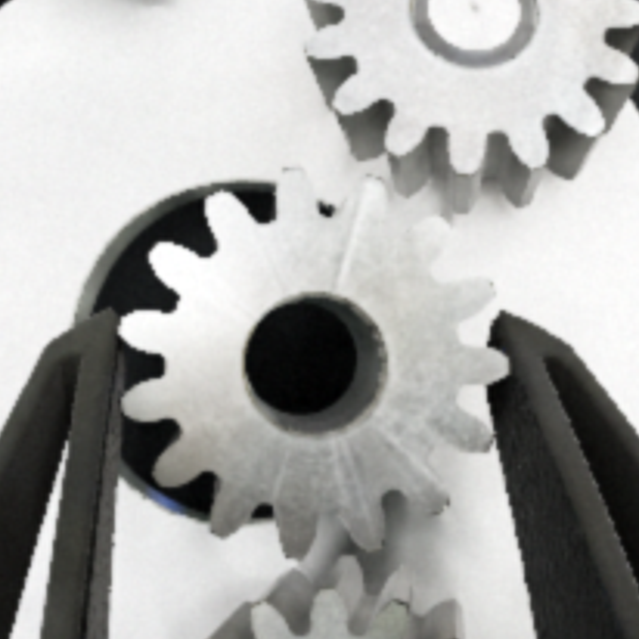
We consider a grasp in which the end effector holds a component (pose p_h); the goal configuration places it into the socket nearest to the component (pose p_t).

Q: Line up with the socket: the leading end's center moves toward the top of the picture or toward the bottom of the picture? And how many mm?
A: 1.5 mm up

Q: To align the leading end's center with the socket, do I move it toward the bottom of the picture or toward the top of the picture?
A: up

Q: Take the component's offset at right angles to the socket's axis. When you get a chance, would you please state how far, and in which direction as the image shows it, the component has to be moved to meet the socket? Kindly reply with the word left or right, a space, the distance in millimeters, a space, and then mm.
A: left 11.3 mm

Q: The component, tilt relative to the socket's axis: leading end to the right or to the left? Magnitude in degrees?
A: 11° left

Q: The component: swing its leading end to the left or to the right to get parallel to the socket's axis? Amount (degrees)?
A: 11° right

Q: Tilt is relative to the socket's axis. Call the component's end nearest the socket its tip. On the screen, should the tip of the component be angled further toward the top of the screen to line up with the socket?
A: No

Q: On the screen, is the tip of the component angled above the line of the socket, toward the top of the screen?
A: Yes
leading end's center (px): (300,358)
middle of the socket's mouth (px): (232,351)
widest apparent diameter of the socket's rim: 345 px
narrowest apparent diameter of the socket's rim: 337 px
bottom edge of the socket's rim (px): (233,526)
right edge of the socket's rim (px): (409,351)
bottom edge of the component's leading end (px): (299,518)

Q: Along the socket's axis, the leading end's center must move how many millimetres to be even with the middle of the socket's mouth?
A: Can't tell exactly when looking along the axis: roughly 4 to 19 mm. A side view would help.
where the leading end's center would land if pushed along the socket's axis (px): (311,361)
